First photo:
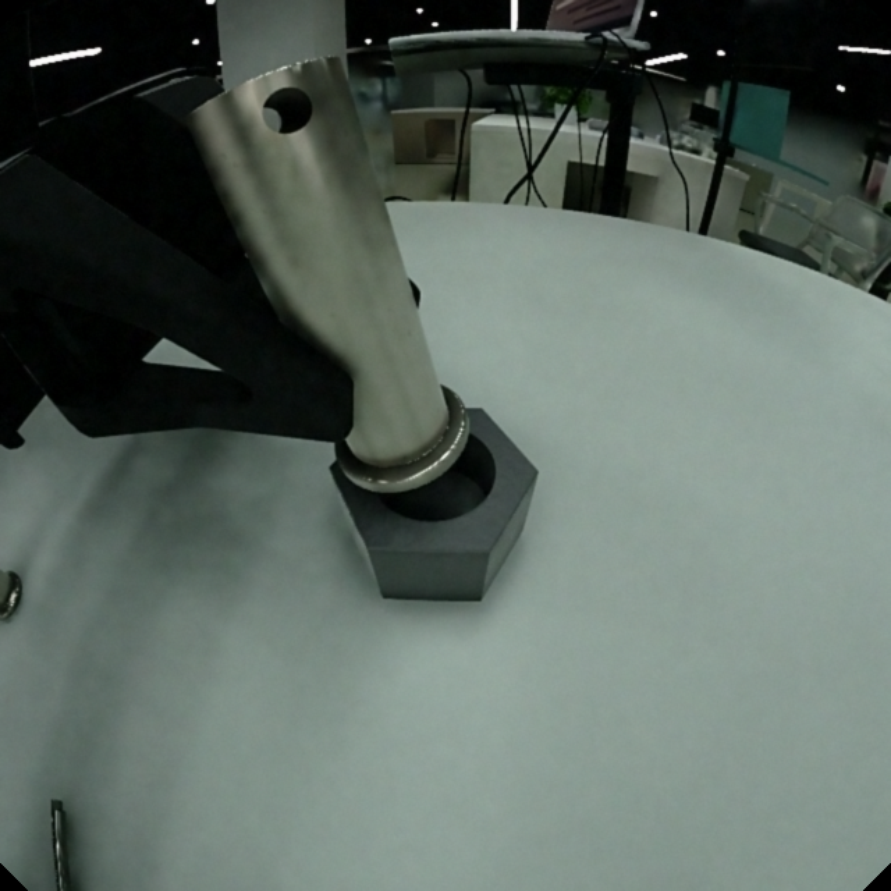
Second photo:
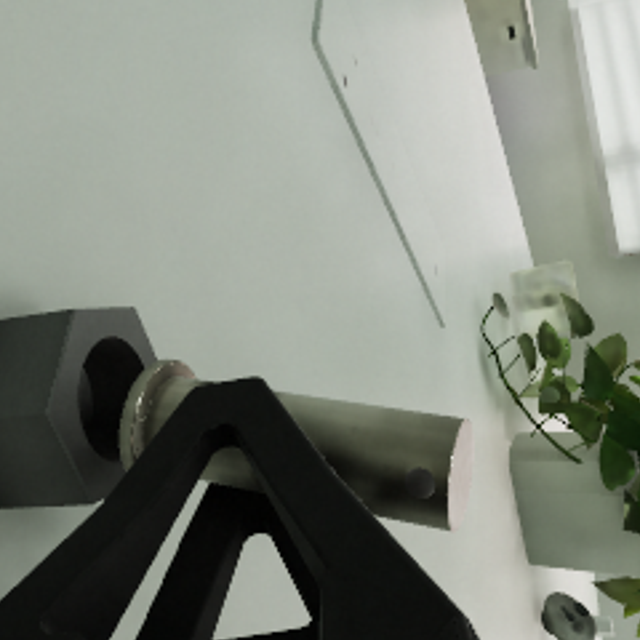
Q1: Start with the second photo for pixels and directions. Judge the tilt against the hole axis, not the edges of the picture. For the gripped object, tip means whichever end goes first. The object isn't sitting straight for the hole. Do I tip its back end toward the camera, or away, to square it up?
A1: Away

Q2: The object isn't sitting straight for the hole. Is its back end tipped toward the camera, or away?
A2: Toward

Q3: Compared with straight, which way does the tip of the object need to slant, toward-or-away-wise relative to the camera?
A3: Toward the camera

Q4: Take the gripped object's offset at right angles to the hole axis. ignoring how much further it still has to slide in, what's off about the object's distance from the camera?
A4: it's too close

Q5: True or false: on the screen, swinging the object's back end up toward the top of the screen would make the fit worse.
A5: False

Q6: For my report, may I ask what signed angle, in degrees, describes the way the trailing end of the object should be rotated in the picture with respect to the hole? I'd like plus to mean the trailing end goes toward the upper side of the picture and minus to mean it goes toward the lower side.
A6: +12°

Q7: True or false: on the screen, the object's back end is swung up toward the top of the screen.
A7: False

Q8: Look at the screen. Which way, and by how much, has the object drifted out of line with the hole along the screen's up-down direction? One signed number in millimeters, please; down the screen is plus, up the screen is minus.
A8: +5 mm
